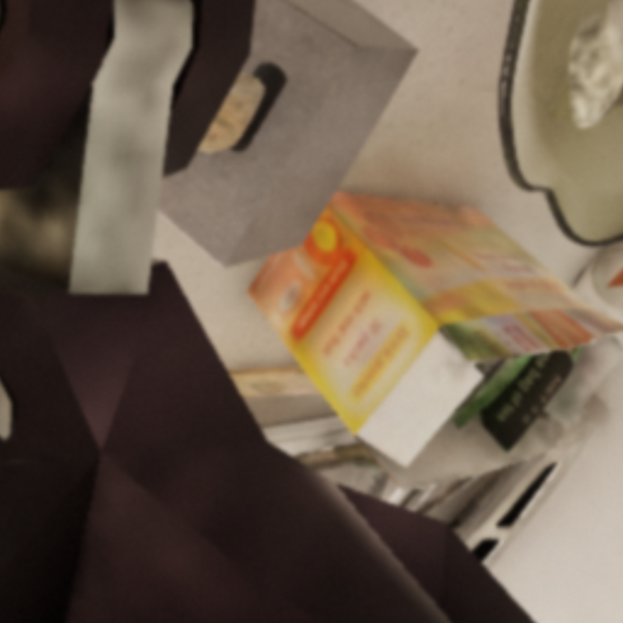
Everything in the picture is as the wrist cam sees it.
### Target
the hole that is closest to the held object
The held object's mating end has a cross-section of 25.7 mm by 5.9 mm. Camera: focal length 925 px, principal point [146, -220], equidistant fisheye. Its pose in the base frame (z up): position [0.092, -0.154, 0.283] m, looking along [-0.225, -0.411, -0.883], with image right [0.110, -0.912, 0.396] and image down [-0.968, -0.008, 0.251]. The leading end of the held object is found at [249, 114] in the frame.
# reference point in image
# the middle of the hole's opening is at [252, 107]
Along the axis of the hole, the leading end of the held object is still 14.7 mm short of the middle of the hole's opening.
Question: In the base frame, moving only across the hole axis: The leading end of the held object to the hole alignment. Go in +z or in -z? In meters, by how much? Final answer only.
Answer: -z, 0.0069 m
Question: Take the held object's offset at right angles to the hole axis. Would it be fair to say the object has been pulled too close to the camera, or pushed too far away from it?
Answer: pulled
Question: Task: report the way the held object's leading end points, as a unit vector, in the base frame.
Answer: [-0.38, -0.90, -0.23]
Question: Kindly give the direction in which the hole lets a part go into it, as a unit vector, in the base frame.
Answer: [-0.37, -0.86, -0.36]
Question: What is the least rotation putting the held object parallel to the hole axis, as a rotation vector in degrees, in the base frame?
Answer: [7, -3, 0]
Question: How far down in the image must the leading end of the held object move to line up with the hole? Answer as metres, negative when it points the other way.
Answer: -0.0022
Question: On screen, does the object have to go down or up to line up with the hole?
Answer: Up
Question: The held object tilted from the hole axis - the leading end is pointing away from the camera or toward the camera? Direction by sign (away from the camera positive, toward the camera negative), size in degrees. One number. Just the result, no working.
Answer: -6
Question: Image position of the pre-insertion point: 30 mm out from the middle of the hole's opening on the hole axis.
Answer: [198, 108]
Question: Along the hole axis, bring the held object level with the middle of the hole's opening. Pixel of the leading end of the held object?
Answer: [273, 113]
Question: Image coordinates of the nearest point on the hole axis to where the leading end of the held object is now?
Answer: [227, 108]
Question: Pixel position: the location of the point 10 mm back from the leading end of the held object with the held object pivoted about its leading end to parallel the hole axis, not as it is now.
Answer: [231, 115]
